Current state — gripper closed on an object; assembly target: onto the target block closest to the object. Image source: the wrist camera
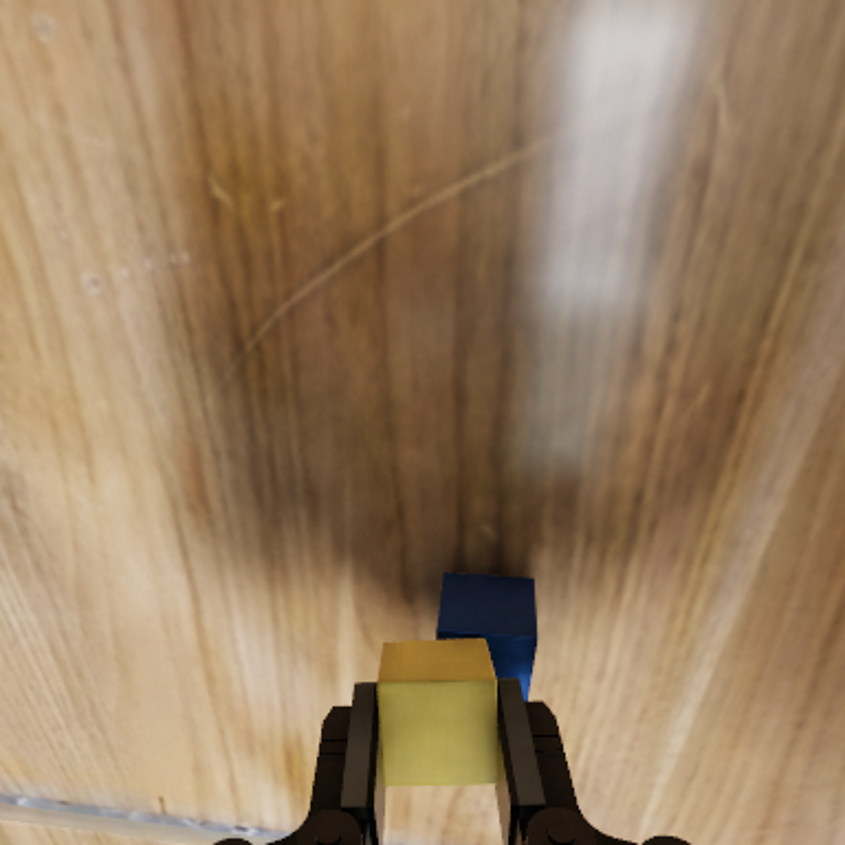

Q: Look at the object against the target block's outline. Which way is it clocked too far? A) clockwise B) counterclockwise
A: B

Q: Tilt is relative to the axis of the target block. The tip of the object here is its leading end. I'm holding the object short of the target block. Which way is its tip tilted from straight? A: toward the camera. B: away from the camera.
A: B

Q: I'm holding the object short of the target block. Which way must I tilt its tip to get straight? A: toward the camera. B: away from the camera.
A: A

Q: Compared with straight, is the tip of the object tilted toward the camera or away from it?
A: The tip is tilted 22.7° away from the camera.

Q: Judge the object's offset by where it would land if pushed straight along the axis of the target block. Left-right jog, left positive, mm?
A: -11.9 mm

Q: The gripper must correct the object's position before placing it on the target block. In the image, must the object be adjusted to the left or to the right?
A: To the right

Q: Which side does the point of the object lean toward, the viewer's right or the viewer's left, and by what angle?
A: The viewer's left, 4.8°

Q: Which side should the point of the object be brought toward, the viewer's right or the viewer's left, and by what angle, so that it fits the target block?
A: The viewer's right, 4.8°

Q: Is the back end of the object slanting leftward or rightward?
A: It slants rightward.
